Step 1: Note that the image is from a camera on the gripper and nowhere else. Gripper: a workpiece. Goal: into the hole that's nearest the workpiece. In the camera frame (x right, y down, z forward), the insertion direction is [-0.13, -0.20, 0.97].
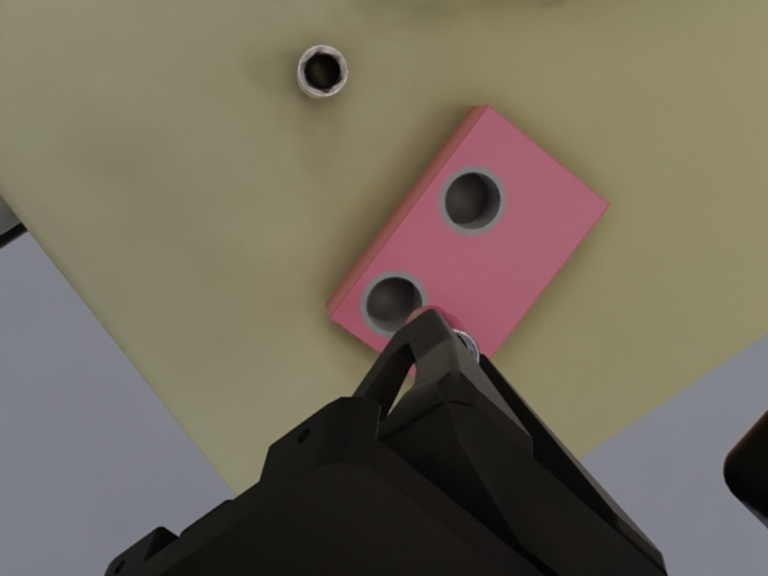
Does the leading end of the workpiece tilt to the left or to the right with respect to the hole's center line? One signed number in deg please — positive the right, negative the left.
-1

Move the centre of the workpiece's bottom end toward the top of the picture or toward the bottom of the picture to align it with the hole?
Up

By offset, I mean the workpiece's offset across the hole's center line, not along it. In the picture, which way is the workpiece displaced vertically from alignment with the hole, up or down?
Down
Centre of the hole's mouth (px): (394, 304)
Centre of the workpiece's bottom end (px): (428, 328)
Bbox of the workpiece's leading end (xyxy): [404, 304, 452, 351]
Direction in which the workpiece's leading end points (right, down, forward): [-0.15, -0.29, 0.95]
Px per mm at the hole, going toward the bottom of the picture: 3.0
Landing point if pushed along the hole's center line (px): (414, 309)
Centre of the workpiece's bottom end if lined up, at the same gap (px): (406, 323)
